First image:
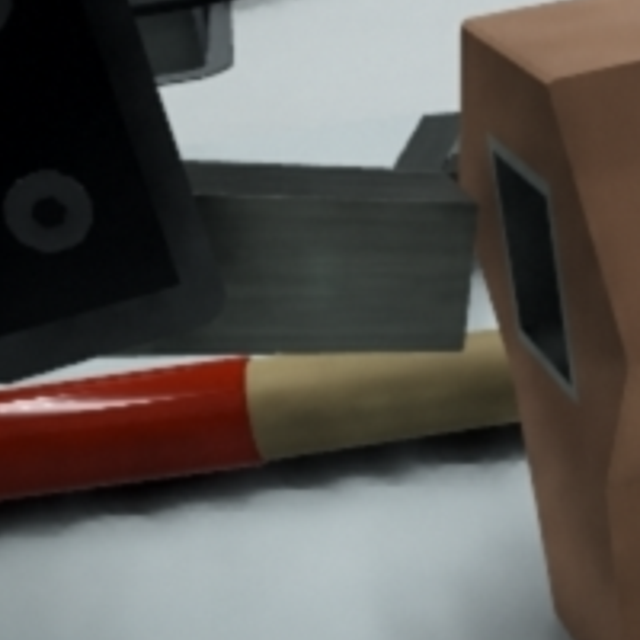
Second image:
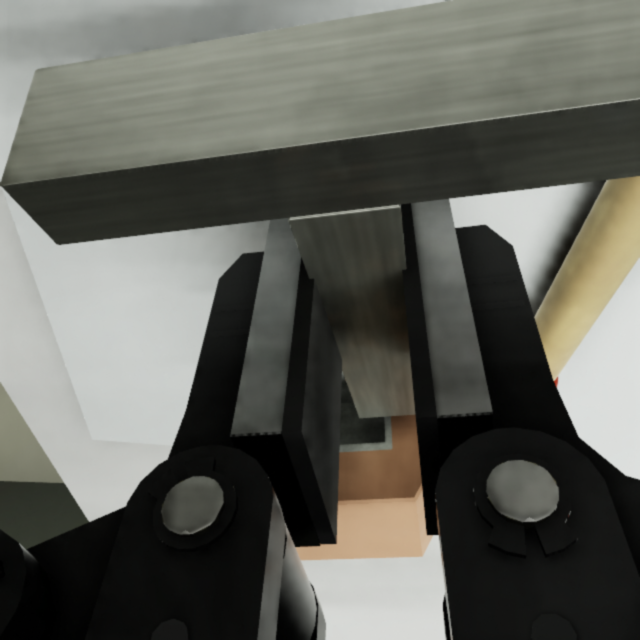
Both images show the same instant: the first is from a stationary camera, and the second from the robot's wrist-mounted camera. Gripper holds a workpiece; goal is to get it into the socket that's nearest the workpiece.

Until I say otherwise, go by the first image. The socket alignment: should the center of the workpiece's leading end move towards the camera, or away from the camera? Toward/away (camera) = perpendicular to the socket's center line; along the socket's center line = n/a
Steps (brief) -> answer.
The first image: leading end at [456, 260], socket at [532, 268]
The second image: leading end at [386, 378], socket at [345, 401]
Let g be the gap along the axis, d the offset away from the first image's camera, and s the offset downward in the first image
s ≈ -2.5 mm
In the first image it looks 7.0 mm out along the axis: 0.97 g + 0.26 d = 7.0
In the second image it looks 8.5 mm across the axis (right is positive): 0.98 d - 0.21 s = 8.5
Solving: g = 5.0 mm, d = 8.1 mm
Final answer: towards
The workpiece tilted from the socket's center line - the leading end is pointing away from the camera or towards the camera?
away
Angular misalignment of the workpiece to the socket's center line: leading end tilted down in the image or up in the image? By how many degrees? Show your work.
Leading end at [456, 260]
20 mm back along its center line: [249, 257]
If it were straight, that would be at [255, 310]
The difference has a component of 52.4 px up in the image
At about 10.88 px/mm, that's 52.4 / 10.88 = 4.8 mm
Its back end leans asin(4.8 / 20) = 14° that way, so its leading end points down in the image
Final answer: 14 degrees down
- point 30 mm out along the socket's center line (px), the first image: [215, 350]
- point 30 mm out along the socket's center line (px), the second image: [318, 290]
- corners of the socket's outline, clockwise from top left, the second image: [309, 366], [382, 360], [385, 442], [304, 446]
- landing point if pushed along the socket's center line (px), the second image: [389, 394]
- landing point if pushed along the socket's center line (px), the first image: [504, 247]
